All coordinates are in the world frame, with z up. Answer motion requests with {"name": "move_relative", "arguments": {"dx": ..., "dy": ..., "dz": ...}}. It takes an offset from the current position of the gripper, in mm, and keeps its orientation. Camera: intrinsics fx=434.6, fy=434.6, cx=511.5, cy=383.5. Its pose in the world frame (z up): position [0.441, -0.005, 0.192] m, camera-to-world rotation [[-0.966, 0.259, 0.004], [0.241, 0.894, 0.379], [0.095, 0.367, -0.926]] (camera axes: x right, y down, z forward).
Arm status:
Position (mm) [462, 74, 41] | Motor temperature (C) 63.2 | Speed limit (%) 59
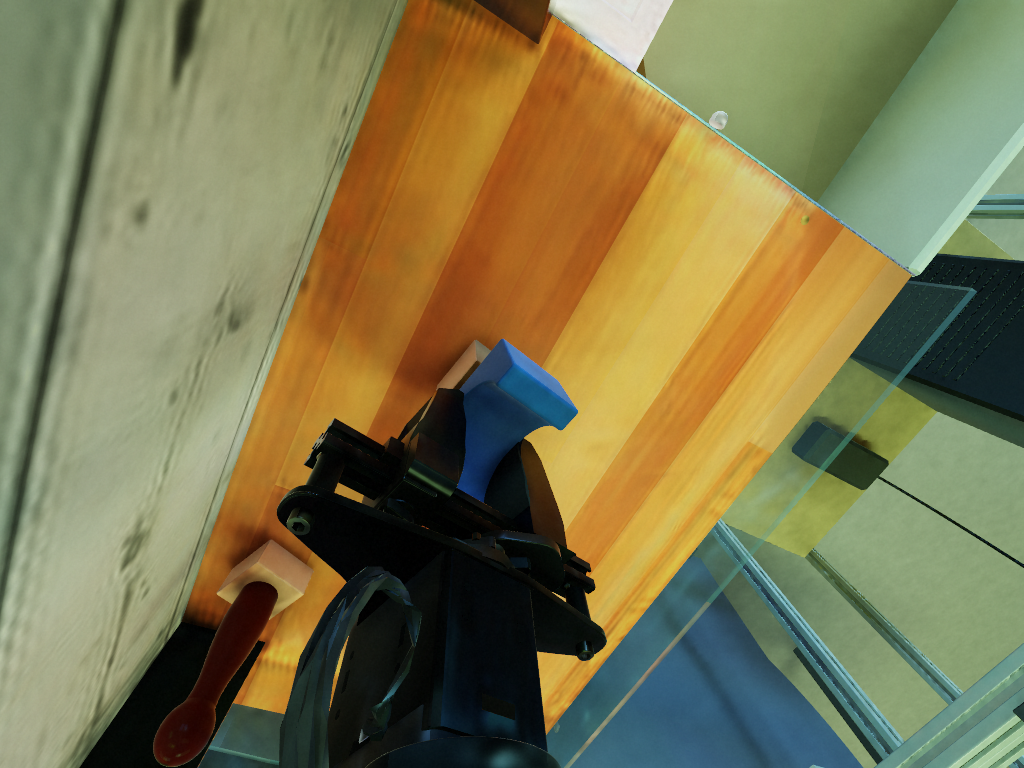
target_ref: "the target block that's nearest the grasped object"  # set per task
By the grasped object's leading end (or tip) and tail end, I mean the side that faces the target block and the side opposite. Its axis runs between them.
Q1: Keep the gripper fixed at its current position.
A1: {"name": "move_relative", "arguments": {"dx": 0, "dy": 0, "dz": 0}}
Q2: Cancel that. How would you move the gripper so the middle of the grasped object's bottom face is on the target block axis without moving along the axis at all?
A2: {"name": "move_relative", "arguments": {"dx": 0, "dy": -2, "dz": 0}}
